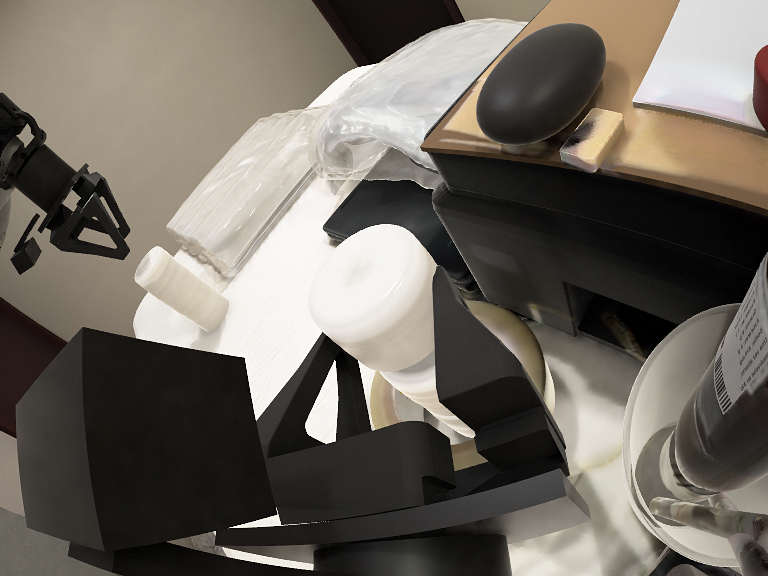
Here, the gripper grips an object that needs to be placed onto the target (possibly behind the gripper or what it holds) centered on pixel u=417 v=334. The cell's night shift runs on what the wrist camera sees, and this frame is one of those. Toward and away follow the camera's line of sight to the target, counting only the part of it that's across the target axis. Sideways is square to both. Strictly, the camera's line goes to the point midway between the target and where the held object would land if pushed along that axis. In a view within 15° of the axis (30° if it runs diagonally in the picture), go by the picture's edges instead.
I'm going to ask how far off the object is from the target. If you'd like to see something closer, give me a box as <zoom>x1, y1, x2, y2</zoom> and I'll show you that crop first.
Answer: <zoom>310, 190, 520, 400</zoom>
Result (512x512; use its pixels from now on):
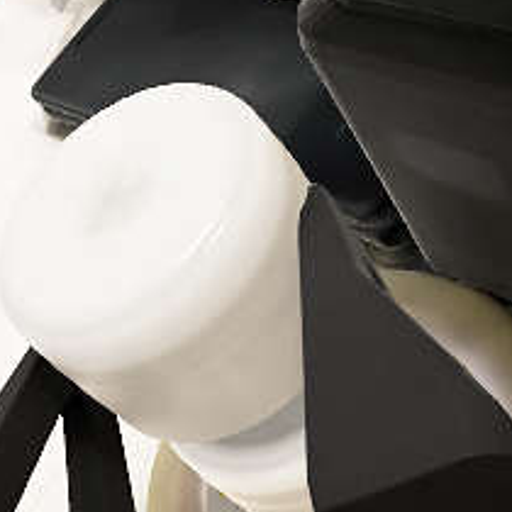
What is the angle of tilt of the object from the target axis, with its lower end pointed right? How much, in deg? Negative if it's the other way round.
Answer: +1
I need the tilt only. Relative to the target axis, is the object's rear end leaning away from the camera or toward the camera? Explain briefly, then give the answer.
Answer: If it were straight, the object would be seen about 42° from end-on
It's seen about 45° from end-on
Its rear end leans 45 - 42 = 3° away from the camera, so its lower end points toward the camera
So: Away
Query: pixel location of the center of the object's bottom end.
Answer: (220, 309)
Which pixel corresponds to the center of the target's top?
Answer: (260, 352)
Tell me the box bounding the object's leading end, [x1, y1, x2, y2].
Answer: [101, 191, 356, 442]
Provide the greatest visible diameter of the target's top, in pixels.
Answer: 253 px
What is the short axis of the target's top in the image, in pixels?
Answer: 198 px
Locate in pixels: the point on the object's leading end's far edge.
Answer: (157, 241)
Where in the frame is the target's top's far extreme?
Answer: (197, 285)
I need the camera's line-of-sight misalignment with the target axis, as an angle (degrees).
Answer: 38°
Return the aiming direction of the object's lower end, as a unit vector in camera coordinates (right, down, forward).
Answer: [0.53, 0.56, 0.64]
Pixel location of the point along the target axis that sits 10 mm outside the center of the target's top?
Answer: (238, 328)
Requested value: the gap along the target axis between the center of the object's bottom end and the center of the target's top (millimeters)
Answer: 17.7 mm
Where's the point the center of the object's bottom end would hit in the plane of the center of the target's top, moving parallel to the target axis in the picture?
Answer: (261, 352)
